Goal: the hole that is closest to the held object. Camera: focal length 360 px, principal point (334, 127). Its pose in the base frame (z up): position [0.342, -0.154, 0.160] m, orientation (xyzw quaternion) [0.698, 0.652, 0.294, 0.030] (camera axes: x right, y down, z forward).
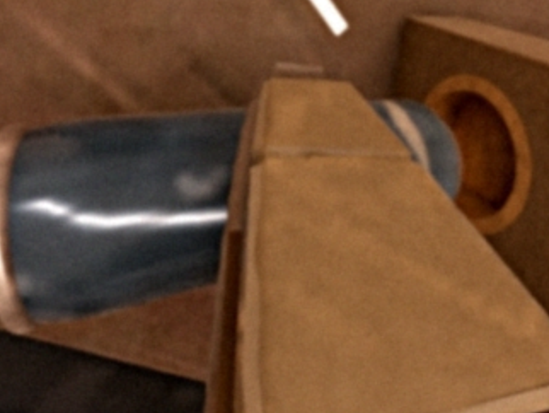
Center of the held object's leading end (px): (425, 160)
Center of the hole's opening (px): (462, 153)
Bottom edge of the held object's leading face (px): (435, 211)
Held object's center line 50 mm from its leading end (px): (318, 177)
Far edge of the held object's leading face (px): (396, 165)
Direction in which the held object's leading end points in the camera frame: [0.89, -0.08, 0.45]
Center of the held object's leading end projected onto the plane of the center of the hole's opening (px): (451, 156)

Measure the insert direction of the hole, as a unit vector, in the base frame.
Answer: [0.05, 1.00, 0.00]

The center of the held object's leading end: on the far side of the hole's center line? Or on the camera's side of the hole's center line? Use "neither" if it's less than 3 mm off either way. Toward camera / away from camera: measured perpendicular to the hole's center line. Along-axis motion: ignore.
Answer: Far side

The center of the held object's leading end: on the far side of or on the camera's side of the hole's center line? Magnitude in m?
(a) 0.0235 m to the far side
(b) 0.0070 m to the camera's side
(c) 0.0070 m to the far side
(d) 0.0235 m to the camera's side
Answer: c

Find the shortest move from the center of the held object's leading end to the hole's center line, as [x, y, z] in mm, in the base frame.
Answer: [-4.2, 0.2, 5.6]

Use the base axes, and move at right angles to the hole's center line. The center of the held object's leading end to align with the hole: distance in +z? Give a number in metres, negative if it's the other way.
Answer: 0.0056

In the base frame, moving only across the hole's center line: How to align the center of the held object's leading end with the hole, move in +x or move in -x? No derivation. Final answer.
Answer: -x

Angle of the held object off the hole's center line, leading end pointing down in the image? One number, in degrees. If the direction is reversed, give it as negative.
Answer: 0

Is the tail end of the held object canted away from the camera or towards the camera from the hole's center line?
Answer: Towards
